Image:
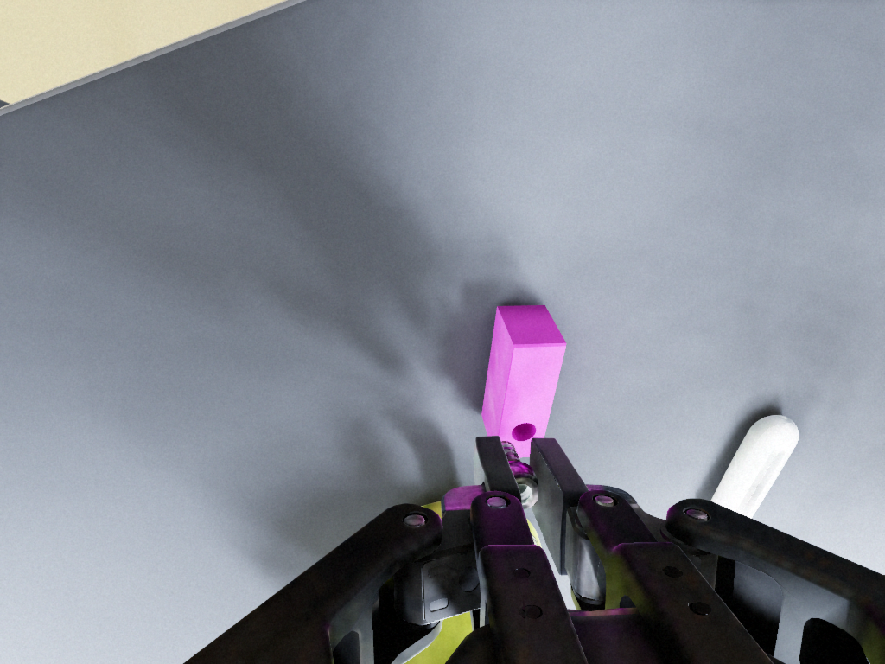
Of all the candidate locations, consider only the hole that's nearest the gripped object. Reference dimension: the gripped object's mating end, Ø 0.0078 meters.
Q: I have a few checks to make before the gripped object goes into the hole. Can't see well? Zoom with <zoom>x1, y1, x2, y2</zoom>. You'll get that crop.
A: <zoom>440, 400, 570, 530</zoom>
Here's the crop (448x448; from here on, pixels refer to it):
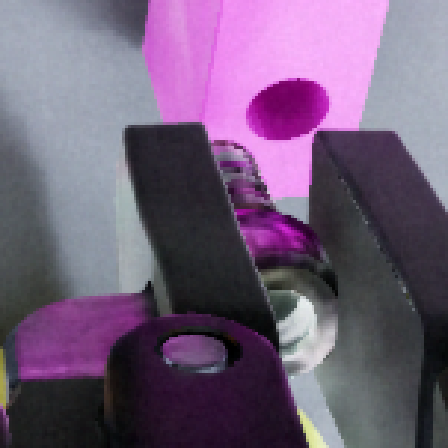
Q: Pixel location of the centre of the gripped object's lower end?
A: (218, 176)
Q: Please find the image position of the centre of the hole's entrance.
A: (288, 110)
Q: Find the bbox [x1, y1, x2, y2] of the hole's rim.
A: [245, 77, 330, 141]
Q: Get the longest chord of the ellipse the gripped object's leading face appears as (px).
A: 82 px
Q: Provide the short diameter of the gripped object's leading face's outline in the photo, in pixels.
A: 71 px
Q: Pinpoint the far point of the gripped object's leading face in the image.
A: (230, 210)
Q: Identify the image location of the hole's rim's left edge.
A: (246, 123)
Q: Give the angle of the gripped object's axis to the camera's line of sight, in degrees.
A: 32 deg
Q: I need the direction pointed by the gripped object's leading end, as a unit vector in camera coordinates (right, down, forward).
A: [-0.09, -0.30, 0.95]
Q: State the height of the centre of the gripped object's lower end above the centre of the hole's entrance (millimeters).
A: 5.1 mm
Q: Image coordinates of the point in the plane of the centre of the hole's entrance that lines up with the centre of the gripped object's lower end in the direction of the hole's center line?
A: (206, 137)
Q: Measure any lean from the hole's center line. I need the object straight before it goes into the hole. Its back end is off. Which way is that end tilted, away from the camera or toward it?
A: Toward the camera.
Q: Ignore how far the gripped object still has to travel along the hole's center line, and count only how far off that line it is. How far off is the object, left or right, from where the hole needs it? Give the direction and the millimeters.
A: 8.5 mm left
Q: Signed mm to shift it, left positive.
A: -8.5 mm
